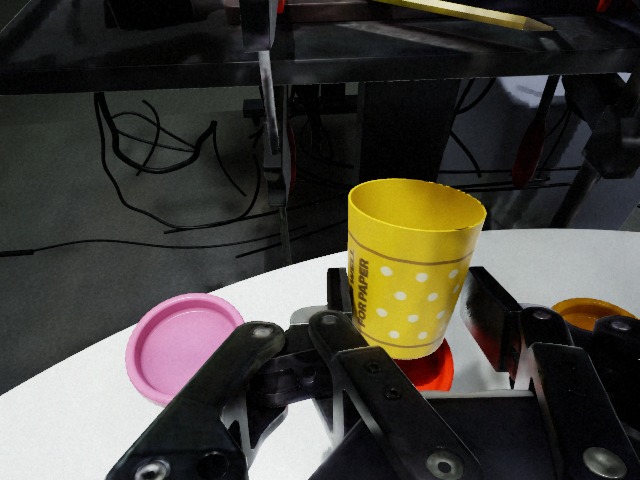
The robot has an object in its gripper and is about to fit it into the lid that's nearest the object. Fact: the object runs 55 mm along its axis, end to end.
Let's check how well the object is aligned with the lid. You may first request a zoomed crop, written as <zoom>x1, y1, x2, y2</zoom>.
<zoom>280, 150, 610, 480</zoom>
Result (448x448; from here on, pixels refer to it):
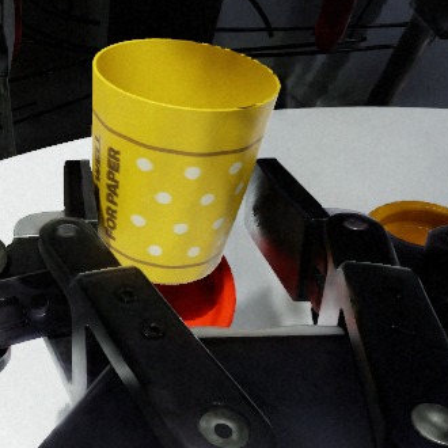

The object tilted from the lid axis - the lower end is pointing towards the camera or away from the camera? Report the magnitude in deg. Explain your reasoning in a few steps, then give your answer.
If it were straight, the object would be seen about 30° from end-on
It's seen about 52° from end-on
Its back end leans 52 - 30 = 22° away from the camera, so its lower end points towards the camera
So: Towards, 22°

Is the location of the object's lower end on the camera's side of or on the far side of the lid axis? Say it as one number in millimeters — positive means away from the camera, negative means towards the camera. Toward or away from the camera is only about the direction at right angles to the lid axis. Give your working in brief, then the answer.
Lower end at (156, 243), lid at (150, 281)
Gap along the axis ≈ 9.9 mm
Pushed straight in, it lands at (152, 259)
Its miss has a component of 21.8 px away from the camera
Scale that way ≈ 2.98 px/mm
Offset = 21.8 / 2.98 = 7.3 mm
So: 7.3

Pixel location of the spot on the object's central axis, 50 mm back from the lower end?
(182, 88)

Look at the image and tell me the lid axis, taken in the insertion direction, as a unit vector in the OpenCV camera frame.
[0.02, 0.65, 0.76]

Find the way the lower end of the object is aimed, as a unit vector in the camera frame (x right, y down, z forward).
[-0.05, 0.89, 0.46]

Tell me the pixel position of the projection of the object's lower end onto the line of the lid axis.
(153, 266)
